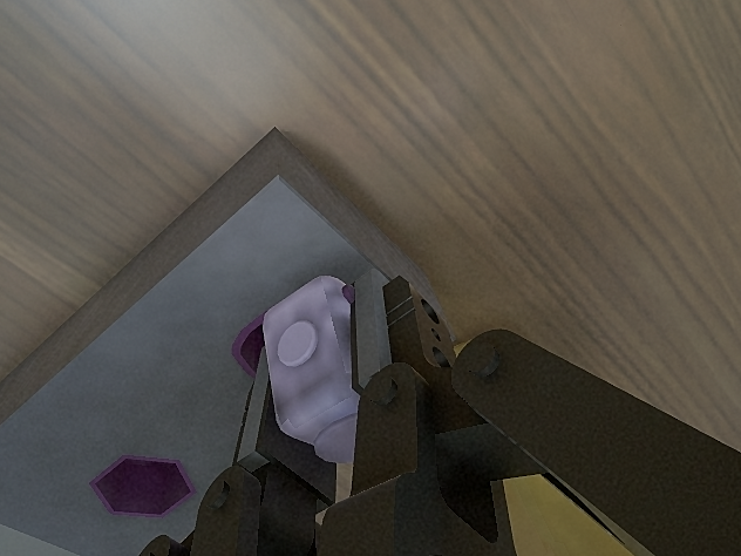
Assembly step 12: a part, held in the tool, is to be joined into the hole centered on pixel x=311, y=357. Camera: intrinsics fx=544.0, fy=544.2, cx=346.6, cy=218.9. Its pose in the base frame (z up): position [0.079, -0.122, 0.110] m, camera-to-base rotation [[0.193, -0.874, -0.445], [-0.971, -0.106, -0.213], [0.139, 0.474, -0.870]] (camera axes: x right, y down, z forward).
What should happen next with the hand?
Swing the part's rear end 3 degrees to the left and 13 degrees toward the viewer, pivoting on its leading end. Move the part 7.0 mm to the left and 26.0 mm away from the viewer. Then push it straight in.
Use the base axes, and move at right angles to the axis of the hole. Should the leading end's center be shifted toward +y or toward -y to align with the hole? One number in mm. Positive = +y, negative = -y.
-0.6
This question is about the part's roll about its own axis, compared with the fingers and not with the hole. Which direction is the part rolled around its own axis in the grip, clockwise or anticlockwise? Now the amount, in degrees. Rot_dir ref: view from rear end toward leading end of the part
0 degrees
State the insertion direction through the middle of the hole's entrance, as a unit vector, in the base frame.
[0.00, 0.00, -1.00]
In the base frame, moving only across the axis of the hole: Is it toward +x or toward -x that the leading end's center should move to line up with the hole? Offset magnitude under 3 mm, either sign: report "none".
-x
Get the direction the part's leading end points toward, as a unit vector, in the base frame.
[0.20, 0.12, -0.97]
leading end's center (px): [330, 313]
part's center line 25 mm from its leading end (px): [352, 401]
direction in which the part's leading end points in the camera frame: [-0.21, -0.65, 0.73]
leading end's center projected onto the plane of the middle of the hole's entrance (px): [325, 282]
